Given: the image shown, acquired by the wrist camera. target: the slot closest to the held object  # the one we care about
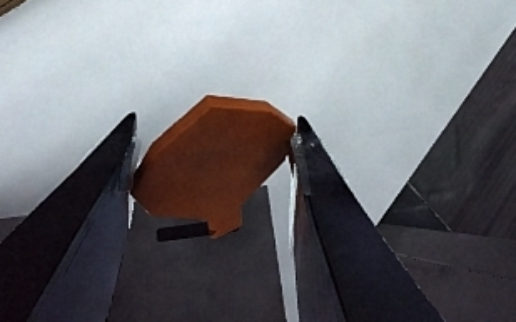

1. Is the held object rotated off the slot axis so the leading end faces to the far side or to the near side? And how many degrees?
10° to the far side
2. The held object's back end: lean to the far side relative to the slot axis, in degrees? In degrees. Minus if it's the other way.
-10
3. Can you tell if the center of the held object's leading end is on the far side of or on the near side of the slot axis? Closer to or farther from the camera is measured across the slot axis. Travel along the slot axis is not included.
near side
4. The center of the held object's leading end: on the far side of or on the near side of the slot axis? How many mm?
12.4 mm to the near side
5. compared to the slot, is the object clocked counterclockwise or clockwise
counterclockwise
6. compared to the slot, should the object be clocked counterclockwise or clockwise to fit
clockwise
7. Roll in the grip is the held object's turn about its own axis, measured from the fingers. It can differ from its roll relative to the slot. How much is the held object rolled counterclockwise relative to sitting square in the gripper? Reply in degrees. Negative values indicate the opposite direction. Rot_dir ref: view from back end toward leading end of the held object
22
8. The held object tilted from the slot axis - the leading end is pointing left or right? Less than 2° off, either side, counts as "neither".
neither
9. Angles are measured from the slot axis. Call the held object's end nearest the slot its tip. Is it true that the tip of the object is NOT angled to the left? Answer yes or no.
yes
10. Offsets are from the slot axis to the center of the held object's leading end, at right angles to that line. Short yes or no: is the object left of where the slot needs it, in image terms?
No
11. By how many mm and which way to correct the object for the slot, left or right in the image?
7.1 mm left
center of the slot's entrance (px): (197, 229)
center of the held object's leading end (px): (224, 227)
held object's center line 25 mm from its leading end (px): (219, 183)
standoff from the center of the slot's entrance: 21.0 mm
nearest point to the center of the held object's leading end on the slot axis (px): (192, 185)
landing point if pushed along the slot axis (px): (228, 271)
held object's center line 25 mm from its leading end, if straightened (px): (219, 163)
